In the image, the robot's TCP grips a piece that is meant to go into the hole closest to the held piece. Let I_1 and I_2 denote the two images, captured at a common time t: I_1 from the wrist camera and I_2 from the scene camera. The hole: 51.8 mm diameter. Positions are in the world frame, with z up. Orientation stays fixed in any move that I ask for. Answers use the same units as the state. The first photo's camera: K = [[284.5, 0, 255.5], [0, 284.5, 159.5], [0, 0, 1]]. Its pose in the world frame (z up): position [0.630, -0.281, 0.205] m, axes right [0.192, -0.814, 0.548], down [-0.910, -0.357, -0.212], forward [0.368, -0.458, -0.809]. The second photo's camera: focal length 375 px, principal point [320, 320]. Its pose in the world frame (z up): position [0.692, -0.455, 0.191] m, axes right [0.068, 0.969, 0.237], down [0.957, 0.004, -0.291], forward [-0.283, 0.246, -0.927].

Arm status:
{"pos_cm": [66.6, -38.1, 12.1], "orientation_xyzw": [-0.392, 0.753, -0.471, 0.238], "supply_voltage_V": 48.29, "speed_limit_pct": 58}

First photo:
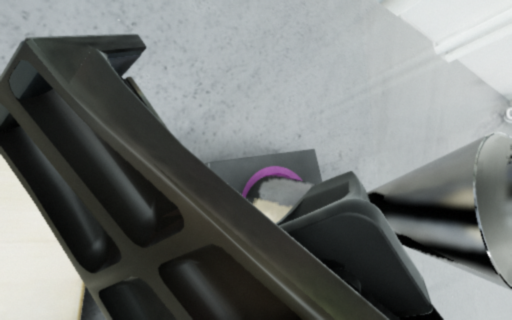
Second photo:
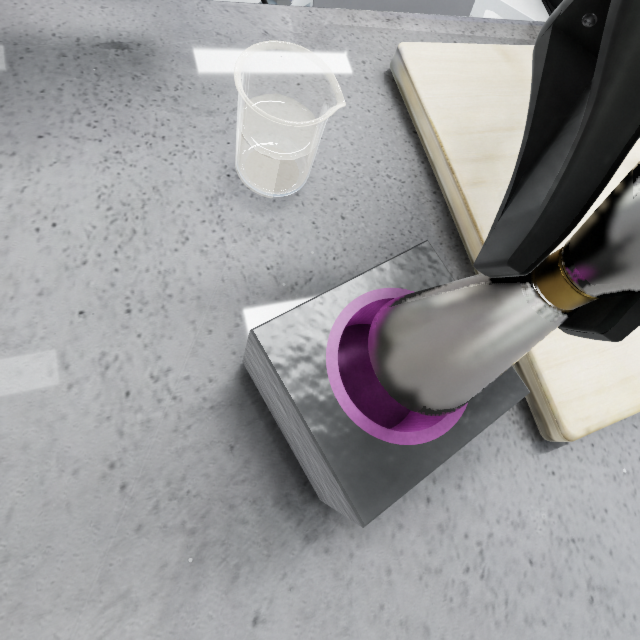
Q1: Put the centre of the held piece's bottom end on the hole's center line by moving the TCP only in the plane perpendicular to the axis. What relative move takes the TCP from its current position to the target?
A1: [0.2, -0.7, 0.0]
